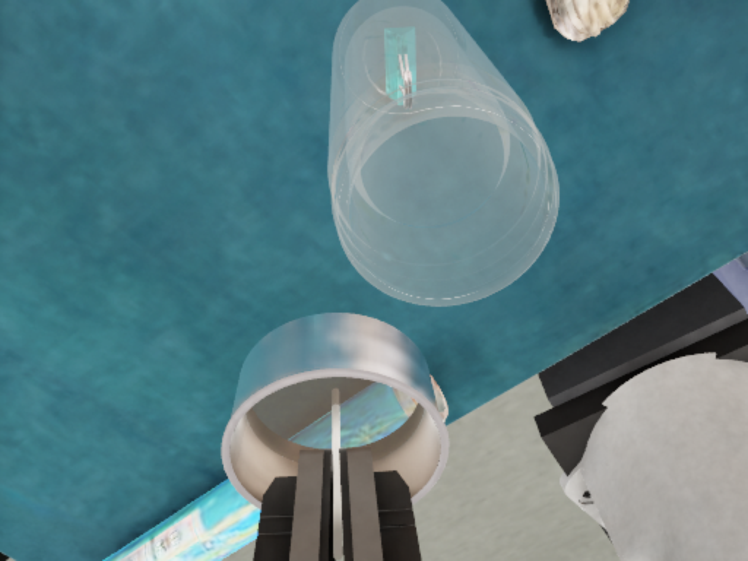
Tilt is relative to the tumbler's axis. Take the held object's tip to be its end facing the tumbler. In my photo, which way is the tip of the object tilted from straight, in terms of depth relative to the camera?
Toward the camera
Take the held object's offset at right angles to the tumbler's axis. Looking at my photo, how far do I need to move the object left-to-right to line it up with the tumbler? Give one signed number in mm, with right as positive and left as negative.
+34.8 mm
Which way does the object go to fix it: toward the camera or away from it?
Toward the camera, 26.1 mm.
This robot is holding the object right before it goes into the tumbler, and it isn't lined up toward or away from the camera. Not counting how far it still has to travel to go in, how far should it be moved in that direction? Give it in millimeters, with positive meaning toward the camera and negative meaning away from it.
+26.1 mm
